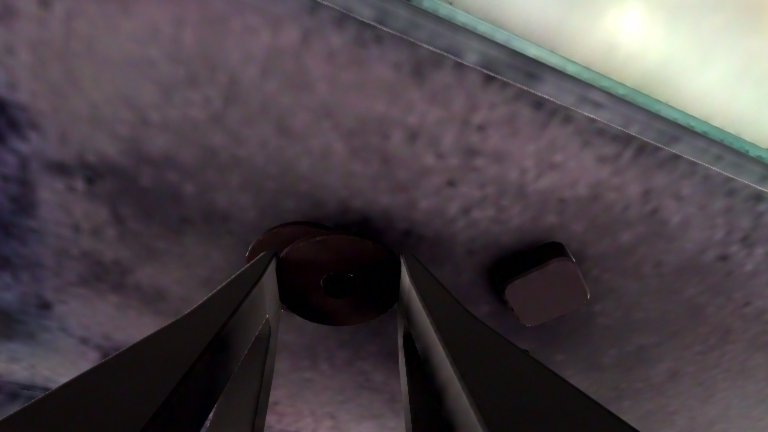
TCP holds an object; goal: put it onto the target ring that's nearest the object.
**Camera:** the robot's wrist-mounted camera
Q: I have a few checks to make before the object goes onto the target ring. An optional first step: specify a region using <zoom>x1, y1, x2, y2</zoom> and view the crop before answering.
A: <zoom>190, 60, 510, 380</zoom>
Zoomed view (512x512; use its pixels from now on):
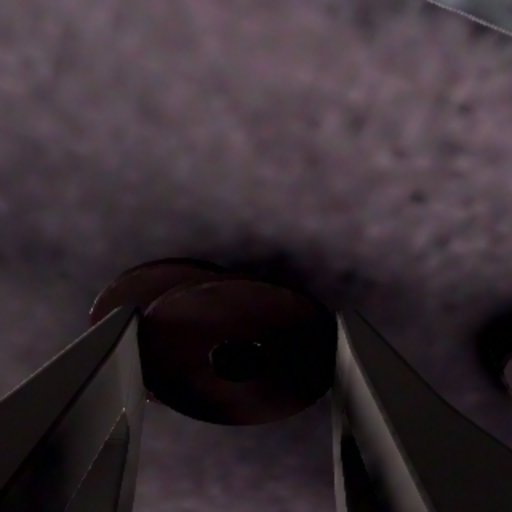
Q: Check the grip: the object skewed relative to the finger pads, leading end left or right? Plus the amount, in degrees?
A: left, 0.2°
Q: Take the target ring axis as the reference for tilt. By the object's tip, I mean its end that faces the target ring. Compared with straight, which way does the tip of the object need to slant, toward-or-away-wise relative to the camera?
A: Away from the camera
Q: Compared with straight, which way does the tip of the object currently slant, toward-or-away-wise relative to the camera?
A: Toward the camera
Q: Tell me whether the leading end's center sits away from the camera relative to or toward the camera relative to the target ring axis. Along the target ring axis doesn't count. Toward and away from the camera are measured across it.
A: toward
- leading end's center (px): (239, 349)
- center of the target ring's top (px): (182, 341)
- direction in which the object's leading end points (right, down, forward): [-0.04, -0.63, 0.78]
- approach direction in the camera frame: [-0.06, -0.55, 0.83]
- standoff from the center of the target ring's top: 0.0099 m
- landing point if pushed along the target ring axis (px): (240, 306)
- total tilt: 5.5°
